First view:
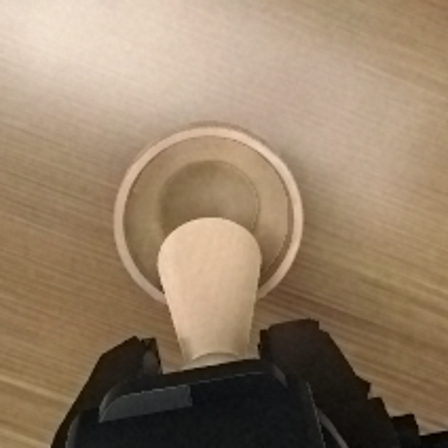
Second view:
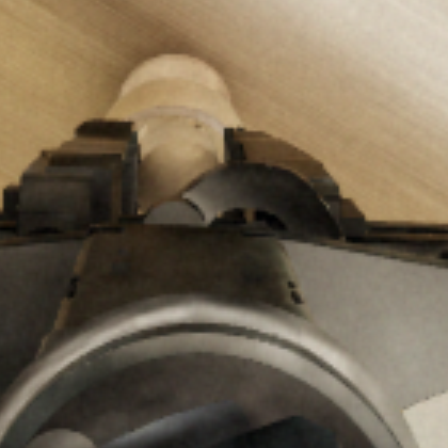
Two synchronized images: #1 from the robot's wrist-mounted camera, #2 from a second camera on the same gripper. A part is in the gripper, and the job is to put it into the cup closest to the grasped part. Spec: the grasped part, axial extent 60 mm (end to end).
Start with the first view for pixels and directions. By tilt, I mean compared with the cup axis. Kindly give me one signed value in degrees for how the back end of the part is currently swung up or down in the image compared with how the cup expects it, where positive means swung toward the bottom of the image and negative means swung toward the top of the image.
+22.7°
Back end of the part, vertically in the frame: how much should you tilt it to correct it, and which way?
22.7°, up
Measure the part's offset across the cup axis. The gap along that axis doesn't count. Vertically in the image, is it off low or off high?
Low
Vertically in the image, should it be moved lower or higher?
Higher
